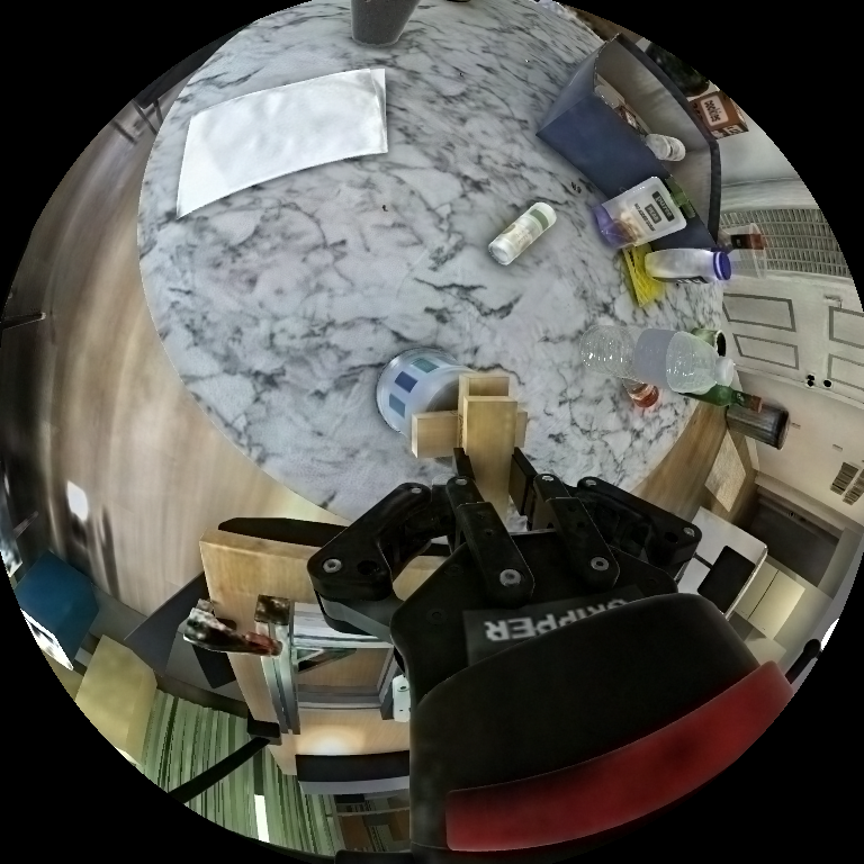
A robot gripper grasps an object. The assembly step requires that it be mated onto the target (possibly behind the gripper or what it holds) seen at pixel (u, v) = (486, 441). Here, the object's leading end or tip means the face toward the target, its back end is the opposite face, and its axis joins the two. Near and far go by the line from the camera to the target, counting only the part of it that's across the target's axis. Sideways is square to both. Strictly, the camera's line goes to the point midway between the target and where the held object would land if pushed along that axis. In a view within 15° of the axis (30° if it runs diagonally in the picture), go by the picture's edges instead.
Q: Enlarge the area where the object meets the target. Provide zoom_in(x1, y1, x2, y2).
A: zoom_in(280, 240, 580, 540)
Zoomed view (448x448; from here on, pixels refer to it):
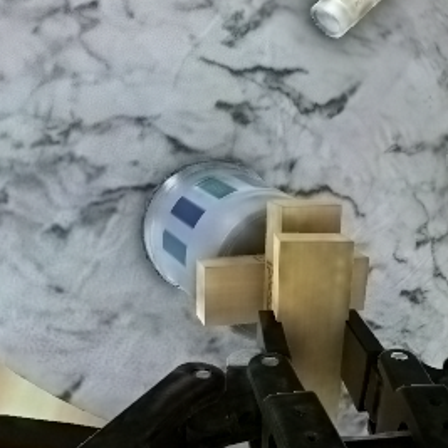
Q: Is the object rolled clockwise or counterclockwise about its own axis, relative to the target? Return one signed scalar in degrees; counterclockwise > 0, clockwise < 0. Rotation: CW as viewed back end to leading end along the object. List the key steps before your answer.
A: Across its leading end, its midline runs from [270, 331] to [336, 330]
Matched to the target, that would run from [270, 331] to [336, 330]
So it's rolled about 0°
Final answer: 0
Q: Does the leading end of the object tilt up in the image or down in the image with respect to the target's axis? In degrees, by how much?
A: up, 9°
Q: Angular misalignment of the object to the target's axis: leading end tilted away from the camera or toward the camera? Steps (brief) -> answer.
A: Leading end at [303, 331]
10 mm back along its center line: [309, 341]
If it were straight, that would be at [315, 341]
The difference has a component of 4.7 px toward the camera
At about 2.24 px/mm, that's 4.7 / 2.24 = 2.1 mm
Its back end leans asin(2.1 / 10) = 12° that way, so its leading end points away from the camera
Final answer: away
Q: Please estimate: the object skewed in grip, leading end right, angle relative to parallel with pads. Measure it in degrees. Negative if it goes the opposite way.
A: 0
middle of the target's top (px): [307, 301]
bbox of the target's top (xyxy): [271, 203, 343, 391]
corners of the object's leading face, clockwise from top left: [273, 232], [343, 233], [327, 413], [267, 416]
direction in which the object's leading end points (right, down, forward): [-0.03, -0.29, 0.96]
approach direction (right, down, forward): [-0.28, -0.29, 0.91]
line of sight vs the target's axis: 33°
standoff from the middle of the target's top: 6.9 mm
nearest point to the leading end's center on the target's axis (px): [315, 307]
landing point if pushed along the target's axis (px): [296, 324]
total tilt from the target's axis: 15°
